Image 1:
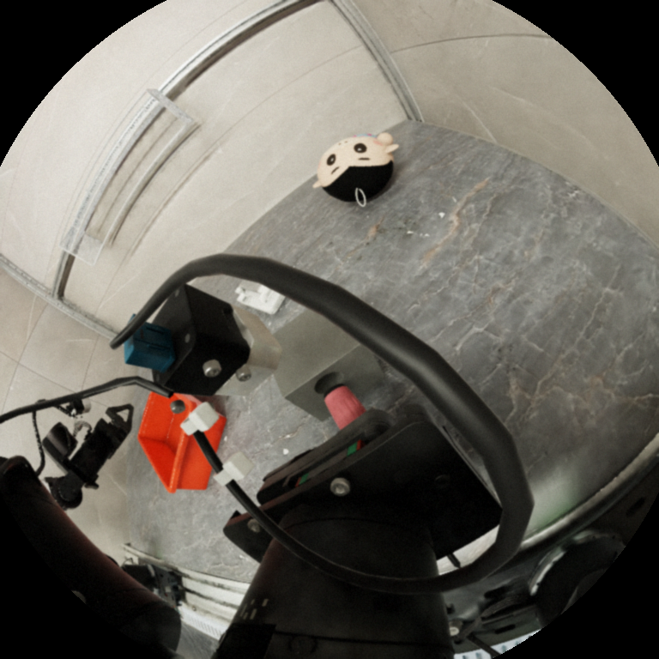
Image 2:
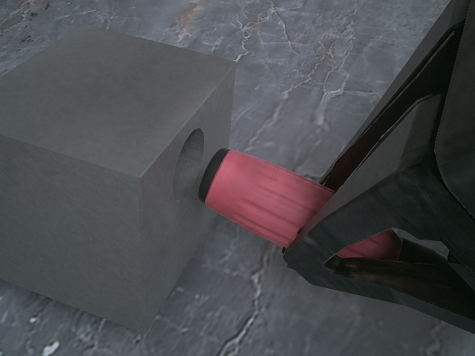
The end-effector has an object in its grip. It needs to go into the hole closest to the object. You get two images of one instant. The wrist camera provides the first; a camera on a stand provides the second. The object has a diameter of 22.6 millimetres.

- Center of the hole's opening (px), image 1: [329, 383]
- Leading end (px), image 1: [332, 389]
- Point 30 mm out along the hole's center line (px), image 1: [348, 414]
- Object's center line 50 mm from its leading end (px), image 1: [370, 445]
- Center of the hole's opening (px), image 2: [189, 165]
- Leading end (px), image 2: [206, 171]
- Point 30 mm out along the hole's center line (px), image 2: [279, 192]
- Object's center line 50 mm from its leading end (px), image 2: [352, 239]
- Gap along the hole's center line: 6 mm
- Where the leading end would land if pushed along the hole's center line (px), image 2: [189, 166]
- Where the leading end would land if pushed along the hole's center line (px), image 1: [329, 383]

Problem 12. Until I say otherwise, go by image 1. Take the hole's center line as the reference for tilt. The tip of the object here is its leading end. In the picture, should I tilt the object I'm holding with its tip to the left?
No

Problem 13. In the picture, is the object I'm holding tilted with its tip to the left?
Yes

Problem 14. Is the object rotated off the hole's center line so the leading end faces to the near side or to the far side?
Near side

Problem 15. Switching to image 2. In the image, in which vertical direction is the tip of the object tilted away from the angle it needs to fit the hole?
Up

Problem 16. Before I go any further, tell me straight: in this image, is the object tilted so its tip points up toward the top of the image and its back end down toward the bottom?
Yes
